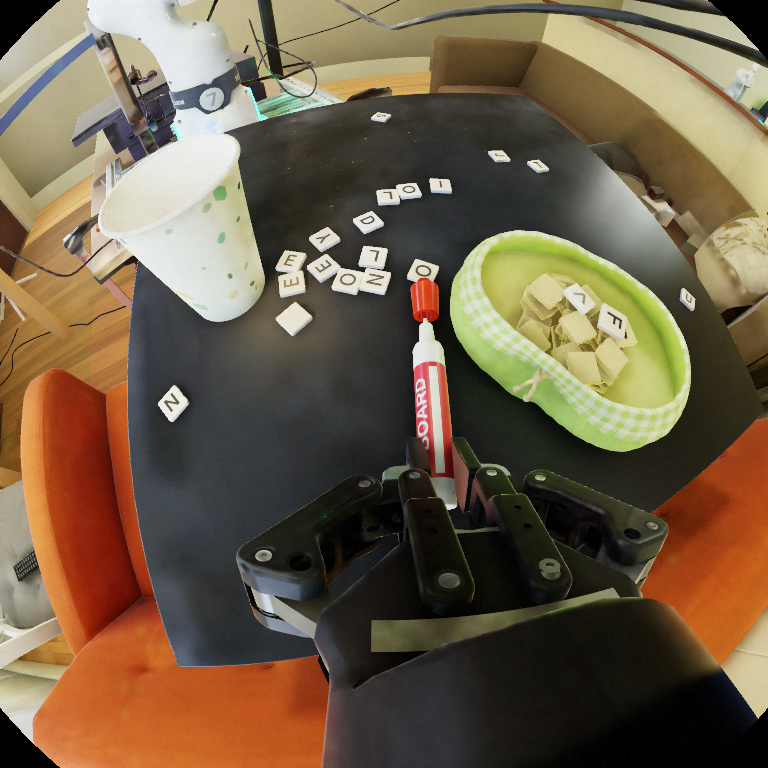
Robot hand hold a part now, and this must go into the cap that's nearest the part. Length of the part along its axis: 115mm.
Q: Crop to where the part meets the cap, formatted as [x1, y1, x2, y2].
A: [380, 270, 480, 370]
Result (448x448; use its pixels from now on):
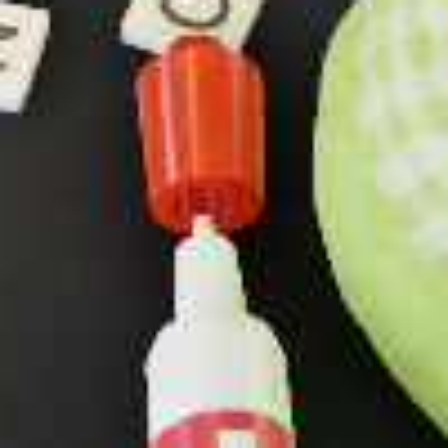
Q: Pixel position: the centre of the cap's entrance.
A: [207, 206]
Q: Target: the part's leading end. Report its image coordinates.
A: [202, 218]
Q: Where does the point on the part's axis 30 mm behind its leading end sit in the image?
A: [218, 395]
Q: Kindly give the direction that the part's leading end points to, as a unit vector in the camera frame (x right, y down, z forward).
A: [0.00, -0.86, 0.51]
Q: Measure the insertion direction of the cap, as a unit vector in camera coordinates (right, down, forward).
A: [0.00, -0.94, 0.35]
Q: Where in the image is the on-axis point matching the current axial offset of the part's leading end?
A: [209, 234]
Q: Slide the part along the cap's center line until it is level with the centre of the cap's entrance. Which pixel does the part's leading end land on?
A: [200, 190]
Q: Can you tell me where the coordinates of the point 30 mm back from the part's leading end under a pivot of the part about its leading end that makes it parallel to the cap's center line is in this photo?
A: [213, 414]
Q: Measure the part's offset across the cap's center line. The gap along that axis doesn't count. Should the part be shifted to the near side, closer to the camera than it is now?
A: No
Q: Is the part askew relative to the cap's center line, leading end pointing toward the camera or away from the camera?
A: away
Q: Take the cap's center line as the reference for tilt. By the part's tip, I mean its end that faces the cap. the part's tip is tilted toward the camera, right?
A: no
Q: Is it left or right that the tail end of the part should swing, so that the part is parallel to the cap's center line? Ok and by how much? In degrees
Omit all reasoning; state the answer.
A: left, 2°
